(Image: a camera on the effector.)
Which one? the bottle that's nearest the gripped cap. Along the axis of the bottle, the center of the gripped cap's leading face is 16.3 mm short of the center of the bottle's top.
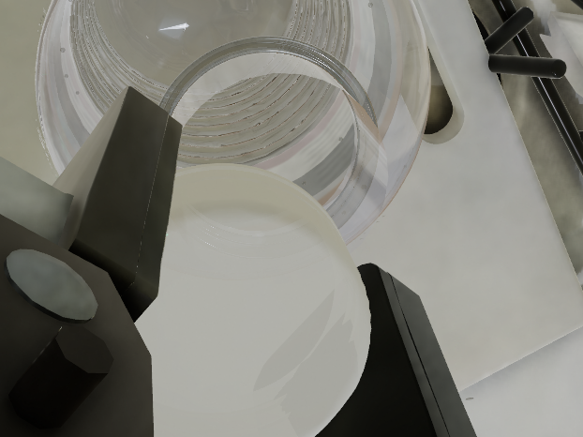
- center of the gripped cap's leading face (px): [219, 293]
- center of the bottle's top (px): [265, 156]
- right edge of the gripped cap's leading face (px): [348, 256]
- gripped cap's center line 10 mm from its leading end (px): [225, 334]
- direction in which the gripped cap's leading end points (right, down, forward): [-0.16, -0.27, 0.95]
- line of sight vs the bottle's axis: 19°
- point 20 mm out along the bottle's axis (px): [290, 215]
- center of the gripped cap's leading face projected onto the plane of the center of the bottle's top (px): [209, 234]

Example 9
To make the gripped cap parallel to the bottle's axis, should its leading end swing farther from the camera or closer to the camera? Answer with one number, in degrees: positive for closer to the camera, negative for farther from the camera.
4

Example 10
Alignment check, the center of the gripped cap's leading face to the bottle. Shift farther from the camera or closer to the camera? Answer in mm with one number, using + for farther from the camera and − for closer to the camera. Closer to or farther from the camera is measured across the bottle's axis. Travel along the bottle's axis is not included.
-8.0
